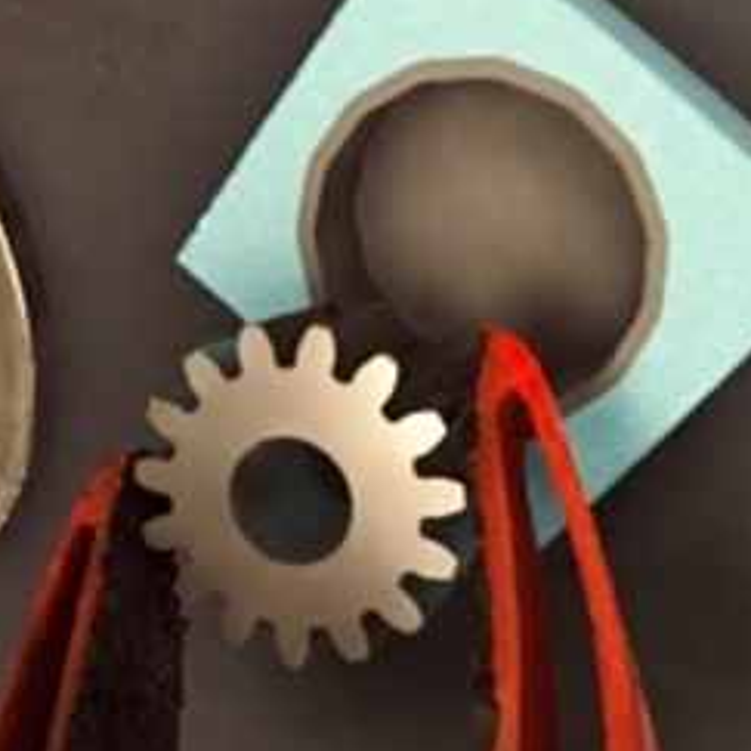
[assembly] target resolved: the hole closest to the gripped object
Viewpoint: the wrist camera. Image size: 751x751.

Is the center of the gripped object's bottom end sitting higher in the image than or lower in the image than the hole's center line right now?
lower
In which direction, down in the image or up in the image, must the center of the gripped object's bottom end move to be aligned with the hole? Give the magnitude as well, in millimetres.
29.3 mm up
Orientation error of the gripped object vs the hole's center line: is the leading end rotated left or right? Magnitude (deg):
2° left
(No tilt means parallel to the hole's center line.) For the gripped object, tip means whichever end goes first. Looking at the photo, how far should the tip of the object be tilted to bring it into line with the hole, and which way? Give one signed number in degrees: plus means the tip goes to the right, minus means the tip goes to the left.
2°
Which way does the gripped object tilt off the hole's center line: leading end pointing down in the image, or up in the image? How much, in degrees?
13° down
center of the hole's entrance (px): (474, 251)
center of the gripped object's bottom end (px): (359, 454)
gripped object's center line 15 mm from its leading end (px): (320, 480)
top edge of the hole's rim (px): (486, 76)
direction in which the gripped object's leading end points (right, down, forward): [0.44, -0.11, 0.89]
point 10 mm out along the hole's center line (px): (451, 273)
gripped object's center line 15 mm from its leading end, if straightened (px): (314, 504)
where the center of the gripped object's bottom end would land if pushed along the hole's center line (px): (375, 435)
